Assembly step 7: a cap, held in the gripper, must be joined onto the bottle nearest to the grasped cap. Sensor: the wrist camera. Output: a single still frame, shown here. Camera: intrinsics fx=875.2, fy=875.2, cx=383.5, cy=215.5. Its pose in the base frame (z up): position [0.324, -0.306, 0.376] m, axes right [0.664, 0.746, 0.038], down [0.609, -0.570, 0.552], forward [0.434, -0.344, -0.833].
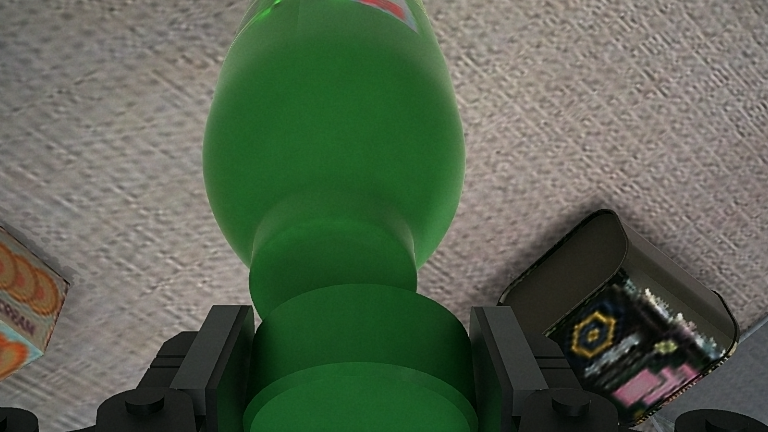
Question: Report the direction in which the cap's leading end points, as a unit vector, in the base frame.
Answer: [-0.11, 0.15, -0.98]
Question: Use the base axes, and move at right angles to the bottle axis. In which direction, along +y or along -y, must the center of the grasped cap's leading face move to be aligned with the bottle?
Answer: -y
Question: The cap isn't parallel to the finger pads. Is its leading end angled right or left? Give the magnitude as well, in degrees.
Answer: 0.1 deg right
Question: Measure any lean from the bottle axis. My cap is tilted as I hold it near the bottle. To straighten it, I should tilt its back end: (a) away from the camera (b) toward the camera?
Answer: b
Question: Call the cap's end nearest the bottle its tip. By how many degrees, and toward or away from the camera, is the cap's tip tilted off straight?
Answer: 10.6 degrees, toward the camera.
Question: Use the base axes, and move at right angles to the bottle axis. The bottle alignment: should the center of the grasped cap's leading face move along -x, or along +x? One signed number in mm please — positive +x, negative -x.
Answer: -4
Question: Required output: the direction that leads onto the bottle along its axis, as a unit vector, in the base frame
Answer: [0.00, 0.00, -1.00]
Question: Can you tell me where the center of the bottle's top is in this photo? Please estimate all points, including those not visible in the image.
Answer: (333, 292)
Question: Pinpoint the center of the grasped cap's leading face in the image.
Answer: (361, 356)
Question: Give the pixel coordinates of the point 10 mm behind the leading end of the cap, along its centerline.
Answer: (361, 402)
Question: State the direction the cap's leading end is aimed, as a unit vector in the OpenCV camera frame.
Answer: [0.00, -0.70, 0.72]
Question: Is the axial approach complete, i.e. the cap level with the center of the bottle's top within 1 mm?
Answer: No
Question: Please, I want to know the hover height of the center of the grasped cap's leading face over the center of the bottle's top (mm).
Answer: 18
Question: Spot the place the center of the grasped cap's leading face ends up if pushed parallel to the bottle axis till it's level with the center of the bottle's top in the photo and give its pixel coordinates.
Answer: (360, 293)
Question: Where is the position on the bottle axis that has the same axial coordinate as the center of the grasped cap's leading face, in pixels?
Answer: (332, 356)
